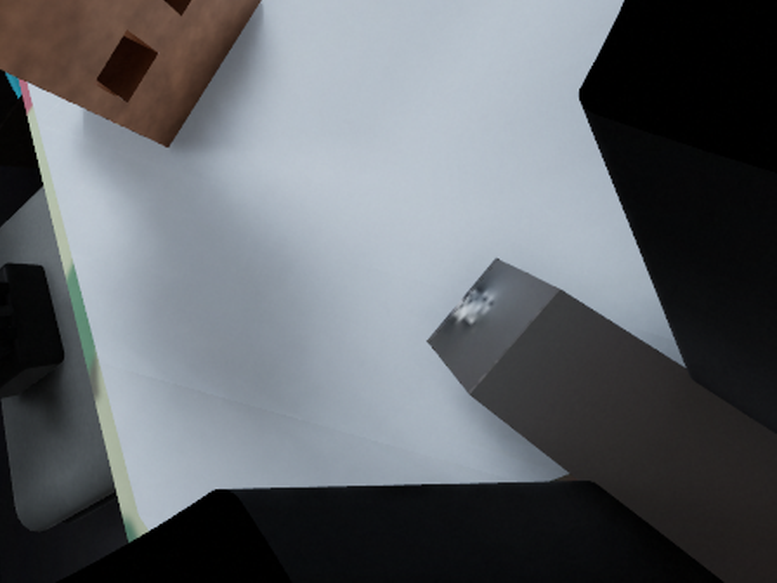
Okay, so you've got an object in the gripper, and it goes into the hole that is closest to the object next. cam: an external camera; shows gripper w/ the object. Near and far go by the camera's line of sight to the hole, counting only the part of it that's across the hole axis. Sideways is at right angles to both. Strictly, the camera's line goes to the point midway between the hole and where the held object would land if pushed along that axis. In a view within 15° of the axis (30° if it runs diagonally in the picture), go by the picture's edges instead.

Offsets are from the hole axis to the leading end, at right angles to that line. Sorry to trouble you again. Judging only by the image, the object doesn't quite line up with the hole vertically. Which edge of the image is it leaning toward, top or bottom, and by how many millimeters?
Bottom, 3.1 mm

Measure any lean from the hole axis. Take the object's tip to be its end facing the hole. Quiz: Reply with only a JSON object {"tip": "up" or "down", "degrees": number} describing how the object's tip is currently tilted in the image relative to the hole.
{"tip": "up", "degrees": 3}

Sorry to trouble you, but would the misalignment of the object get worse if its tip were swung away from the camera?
No
